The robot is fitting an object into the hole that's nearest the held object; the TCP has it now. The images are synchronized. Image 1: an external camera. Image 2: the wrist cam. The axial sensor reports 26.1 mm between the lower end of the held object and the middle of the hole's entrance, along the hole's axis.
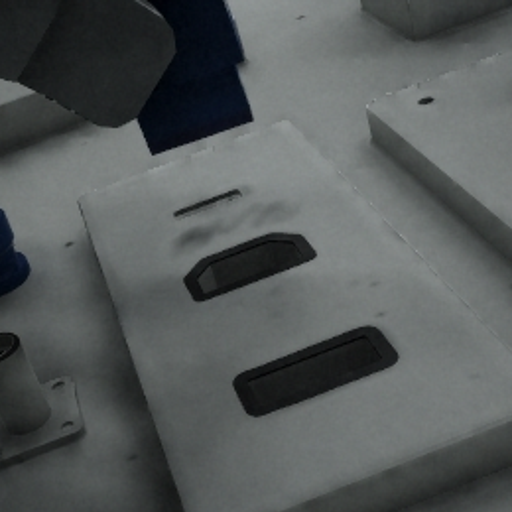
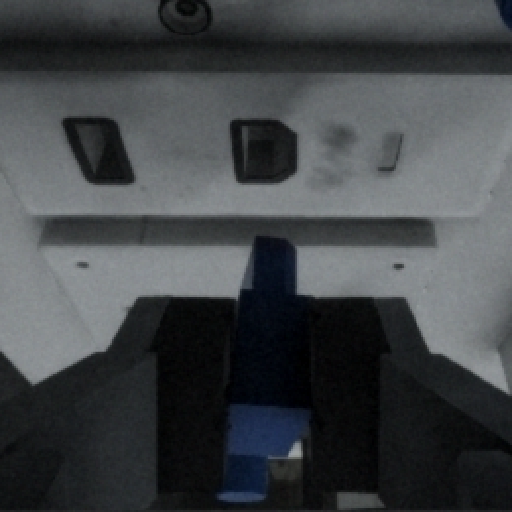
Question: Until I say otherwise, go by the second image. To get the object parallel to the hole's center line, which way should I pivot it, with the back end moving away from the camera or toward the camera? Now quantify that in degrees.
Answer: away, 3.3 degrees
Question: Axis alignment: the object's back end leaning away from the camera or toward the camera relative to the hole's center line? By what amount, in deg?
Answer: toward, 3.3 degrees
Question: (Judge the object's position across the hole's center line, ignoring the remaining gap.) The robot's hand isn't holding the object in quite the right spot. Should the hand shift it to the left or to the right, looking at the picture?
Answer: It should shift it to the left.
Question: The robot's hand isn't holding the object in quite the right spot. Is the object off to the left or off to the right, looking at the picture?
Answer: It's off to the right.
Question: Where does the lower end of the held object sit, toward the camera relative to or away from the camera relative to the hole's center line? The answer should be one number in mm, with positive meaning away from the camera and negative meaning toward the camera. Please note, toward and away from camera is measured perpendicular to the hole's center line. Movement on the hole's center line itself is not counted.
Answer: -0.5
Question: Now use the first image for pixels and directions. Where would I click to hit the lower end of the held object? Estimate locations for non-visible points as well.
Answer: (201, 129)
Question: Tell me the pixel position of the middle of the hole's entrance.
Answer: (246, 262)
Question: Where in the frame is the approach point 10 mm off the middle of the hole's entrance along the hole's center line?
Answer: (231, 215)
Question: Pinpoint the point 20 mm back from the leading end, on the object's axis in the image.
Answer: (160, 19)
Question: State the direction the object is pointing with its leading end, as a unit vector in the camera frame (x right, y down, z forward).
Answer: [0.33, 0.80, 0.50]
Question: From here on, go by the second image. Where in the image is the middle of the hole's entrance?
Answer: (265, 153)
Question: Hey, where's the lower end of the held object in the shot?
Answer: (268, 264)
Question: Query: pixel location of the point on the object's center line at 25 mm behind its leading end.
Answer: (262, 418)
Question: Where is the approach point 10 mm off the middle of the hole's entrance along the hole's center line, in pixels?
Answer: (263, 192)
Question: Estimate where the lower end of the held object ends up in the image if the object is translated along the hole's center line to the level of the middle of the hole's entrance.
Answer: (272, 152)
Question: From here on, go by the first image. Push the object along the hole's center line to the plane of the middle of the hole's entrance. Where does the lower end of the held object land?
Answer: (241, 259)
